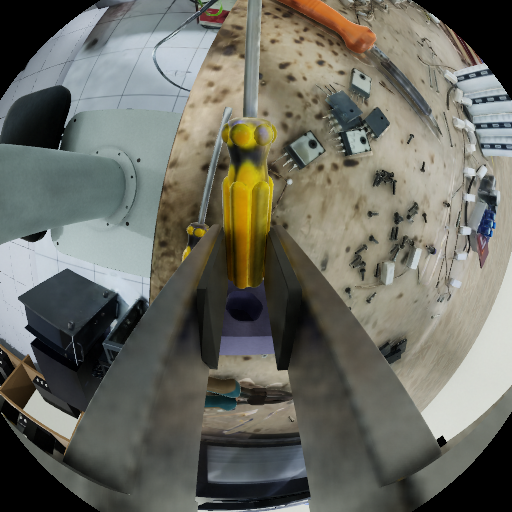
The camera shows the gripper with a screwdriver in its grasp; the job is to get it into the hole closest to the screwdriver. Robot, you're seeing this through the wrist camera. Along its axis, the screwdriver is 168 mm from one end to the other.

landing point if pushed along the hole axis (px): (241, 293)
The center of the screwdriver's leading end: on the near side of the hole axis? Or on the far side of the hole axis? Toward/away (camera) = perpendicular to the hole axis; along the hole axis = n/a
far side
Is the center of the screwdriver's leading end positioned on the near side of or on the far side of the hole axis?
far side
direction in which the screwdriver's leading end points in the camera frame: [-0.04, 0.79, 0.61]
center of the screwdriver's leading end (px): (246, 278)
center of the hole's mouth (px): (243, 305)
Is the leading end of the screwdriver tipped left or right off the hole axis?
right
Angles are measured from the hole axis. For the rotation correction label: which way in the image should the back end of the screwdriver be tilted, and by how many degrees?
Right, 13°
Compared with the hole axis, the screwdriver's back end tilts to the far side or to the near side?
near side
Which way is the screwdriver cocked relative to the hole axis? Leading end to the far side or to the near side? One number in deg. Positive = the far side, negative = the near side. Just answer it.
3
